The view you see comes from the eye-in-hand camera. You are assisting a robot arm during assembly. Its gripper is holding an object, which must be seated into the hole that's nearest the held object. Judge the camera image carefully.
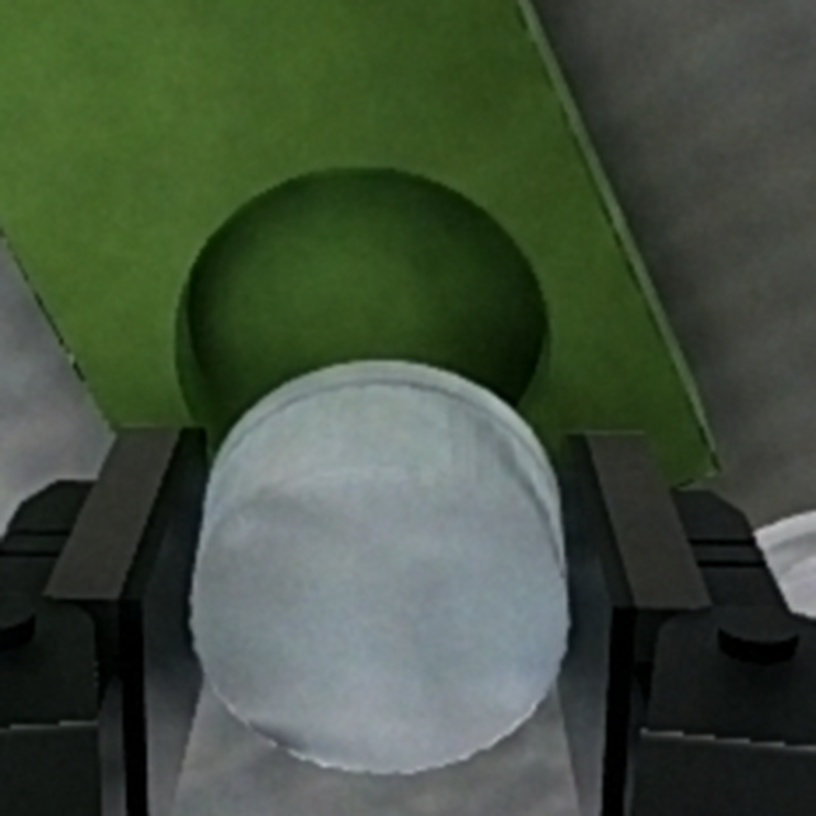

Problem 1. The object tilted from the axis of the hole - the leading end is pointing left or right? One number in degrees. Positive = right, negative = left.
-1
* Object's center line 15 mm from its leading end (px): (376, 622)
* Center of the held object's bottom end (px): (382, 519)
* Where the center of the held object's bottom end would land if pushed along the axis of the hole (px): (389, 420)

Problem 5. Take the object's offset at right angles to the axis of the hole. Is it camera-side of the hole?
No.

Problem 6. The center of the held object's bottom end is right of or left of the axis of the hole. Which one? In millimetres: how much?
Right, 3.3 mm
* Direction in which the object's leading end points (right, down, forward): [0.03, -0.48, 0.88]
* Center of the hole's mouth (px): (361, 352)

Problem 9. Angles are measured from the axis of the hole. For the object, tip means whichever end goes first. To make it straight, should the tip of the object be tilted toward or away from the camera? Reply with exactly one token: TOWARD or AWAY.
AWAY

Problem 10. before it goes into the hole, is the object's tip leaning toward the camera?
yes
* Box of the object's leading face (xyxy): [205, 360, 560, 664]
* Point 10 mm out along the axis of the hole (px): (356, 393)
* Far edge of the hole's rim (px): (345, 522)
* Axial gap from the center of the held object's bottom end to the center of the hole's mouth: 21.0 mm
